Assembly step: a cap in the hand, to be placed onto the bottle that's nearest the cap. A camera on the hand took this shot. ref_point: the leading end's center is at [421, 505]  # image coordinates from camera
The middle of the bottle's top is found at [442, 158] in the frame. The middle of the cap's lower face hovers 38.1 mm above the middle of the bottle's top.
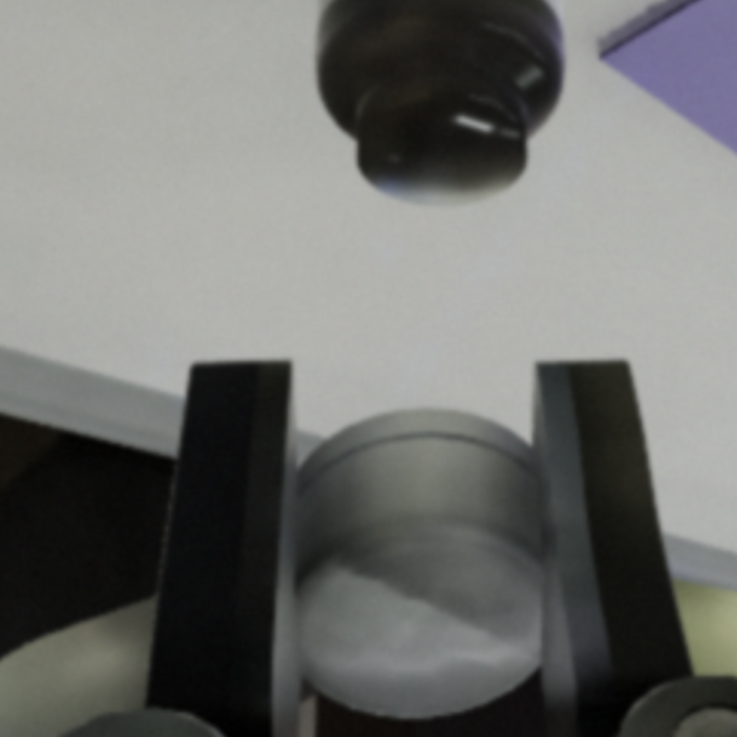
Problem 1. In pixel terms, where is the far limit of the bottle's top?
[442, 207]

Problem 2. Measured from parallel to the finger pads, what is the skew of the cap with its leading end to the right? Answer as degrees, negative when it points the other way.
0

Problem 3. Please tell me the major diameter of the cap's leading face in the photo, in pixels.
268 px

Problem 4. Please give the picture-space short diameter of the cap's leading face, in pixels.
193 px

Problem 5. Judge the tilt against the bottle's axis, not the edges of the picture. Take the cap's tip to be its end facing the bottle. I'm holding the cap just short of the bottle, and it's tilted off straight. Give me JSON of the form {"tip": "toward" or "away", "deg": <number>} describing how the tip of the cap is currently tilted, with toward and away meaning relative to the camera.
{"tip": "away", "deg": 21}

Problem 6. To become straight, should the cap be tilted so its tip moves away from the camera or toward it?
It should be tilted so its tip moves toward the camera.

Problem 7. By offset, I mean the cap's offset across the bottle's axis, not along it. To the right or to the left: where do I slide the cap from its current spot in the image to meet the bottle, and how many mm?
To the right, 2 mm

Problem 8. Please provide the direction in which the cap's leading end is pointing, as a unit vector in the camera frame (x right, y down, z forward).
[-0.18, -0.56, 0.81]

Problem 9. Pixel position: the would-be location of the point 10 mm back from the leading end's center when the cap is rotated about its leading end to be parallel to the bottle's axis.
[422, 621]

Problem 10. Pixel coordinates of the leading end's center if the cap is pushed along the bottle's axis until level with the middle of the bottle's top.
[419, 134]

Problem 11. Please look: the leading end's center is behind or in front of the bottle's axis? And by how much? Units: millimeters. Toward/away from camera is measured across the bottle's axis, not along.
in front, 4 mm

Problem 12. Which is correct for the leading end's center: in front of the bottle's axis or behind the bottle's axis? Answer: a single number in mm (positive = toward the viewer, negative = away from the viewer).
+4
